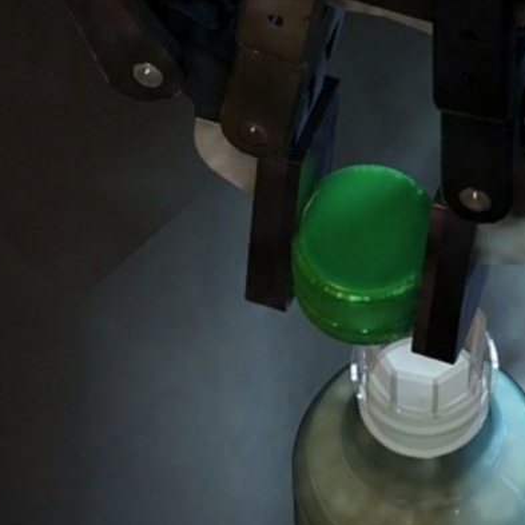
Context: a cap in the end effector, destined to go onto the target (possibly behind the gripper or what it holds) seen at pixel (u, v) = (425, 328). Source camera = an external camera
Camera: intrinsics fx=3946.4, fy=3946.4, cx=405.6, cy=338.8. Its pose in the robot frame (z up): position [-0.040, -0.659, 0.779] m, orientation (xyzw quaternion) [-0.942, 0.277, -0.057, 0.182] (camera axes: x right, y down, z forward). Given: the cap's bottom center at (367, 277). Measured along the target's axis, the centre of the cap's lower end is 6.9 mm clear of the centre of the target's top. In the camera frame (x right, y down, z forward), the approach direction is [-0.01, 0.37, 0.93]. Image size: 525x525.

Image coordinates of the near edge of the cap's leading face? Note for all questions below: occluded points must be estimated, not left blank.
(366, 346)

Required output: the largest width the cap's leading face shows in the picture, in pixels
150

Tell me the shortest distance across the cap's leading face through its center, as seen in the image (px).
137

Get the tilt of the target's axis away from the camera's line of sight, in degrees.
22

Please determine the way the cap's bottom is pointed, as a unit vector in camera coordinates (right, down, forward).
[0.00, 0.37, 0.93]

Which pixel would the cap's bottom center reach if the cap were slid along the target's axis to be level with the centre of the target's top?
(367, 293)

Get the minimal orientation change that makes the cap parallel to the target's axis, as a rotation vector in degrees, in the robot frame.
[0, 0, 0]

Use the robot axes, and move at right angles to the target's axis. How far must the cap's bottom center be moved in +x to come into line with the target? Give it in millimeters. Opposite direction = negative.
4.7

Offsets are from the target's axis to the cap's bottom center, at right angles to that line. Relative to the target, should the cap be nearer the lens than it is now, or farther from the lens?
Nearer

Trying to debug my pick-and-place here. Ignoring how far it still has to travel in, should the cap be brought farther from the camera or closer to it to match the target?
Closer

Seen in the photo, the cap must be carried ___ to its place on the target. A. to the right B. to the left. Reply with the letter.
A
